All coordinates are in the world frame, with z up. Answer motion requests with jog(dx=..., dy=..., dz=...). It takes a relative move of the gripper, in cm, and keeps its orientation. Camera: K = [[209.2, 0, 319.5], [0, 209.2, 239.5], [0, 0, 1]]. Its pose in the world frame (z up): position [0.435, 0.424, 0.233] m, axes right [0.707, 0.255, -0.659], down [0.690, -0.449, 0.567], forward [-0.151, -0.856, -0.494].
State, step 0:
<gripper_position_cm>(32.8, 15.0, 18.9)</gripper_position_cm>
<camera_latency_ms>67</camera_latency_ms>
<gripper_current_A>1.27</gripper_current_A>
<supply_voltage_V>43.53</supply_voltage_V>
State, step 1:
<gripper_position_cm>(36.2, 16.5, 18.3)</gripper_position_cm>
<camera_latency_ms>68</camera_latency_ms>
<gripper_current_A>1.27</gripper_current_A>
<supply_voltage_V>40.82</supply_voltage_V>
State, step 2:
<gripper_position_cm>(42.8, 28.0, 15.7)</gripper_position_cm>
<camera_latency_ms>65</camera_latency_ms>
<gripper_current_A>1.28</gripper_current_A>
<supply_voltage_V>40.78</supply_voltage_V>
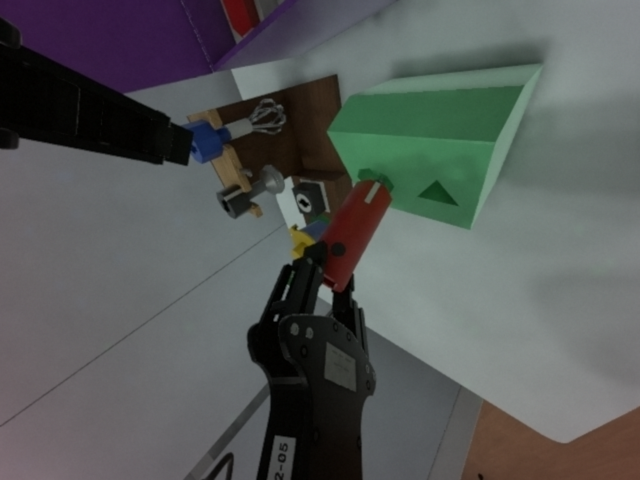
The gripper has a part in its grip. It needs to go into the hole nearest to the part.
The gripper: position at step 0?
(32.8, 15.0, 18.9)

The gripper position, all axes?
(42.8, 28.0, 15.7)

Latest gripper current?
1.28 A
